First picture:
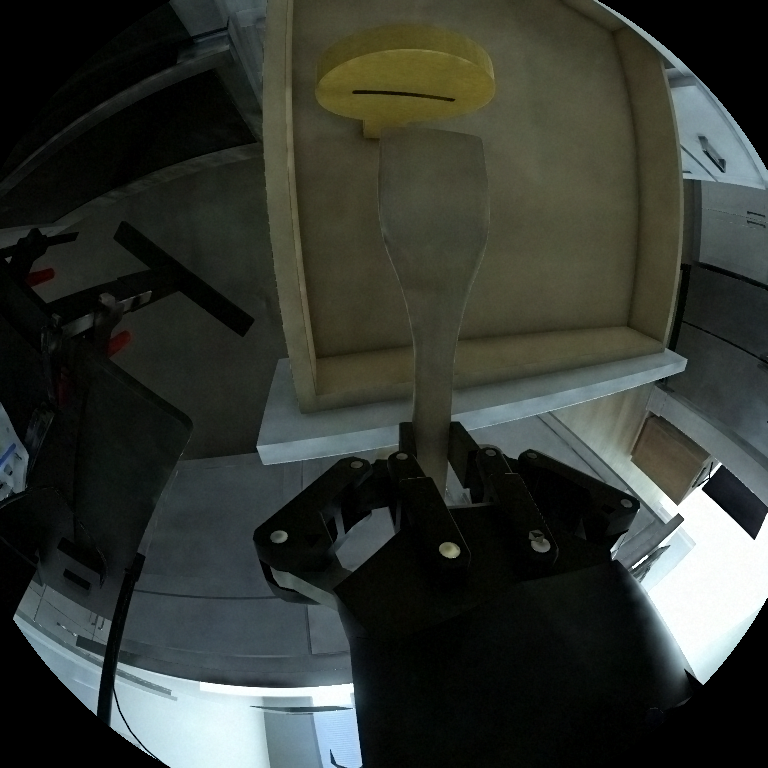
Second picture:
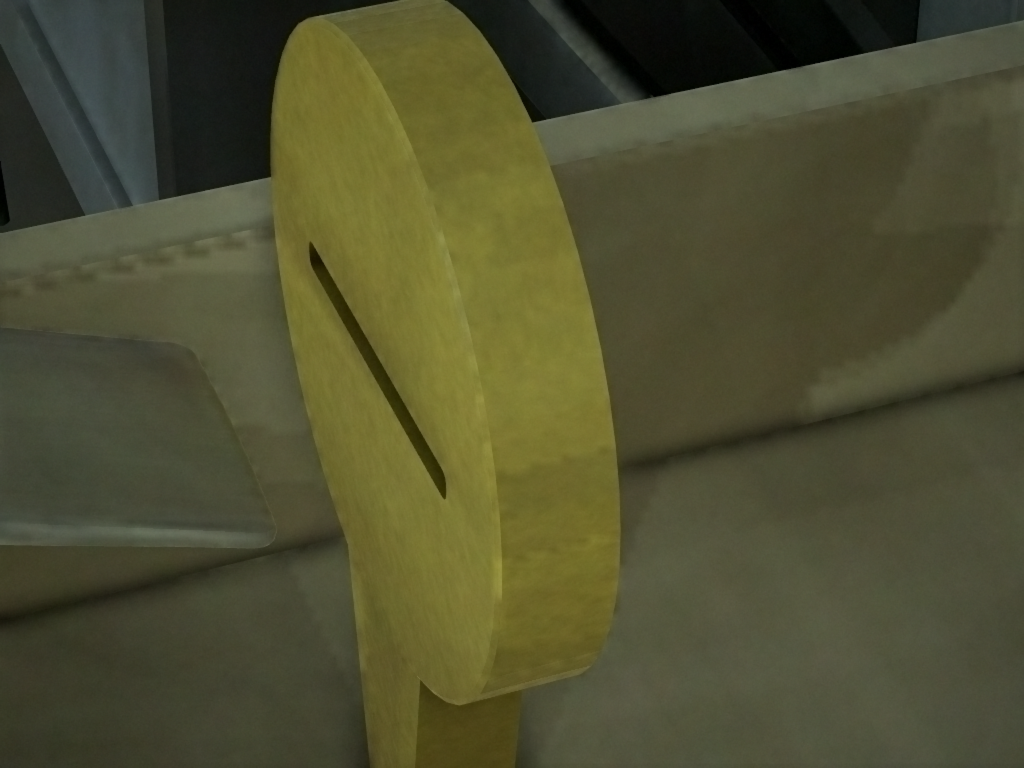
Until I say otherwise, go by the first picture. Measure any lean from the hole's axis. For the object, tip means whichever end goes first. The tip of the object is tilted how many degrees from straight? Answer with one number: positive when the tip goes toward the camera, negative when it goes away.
-15.4°
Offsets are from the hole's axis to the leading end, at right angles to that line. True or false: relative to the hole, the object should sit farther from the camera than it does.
False
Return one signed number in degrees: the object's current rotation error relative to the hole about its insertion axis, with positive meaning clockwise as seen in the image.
-9.6
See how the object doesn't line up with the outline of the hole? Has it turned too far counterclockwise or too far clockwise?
counterclockwise
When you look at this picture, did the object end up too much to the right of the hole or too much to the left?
right
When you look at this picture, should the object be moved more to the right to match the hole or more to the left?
left
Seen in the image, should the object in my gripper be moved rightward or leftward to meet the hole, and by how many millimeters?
Leftward, 14 mm
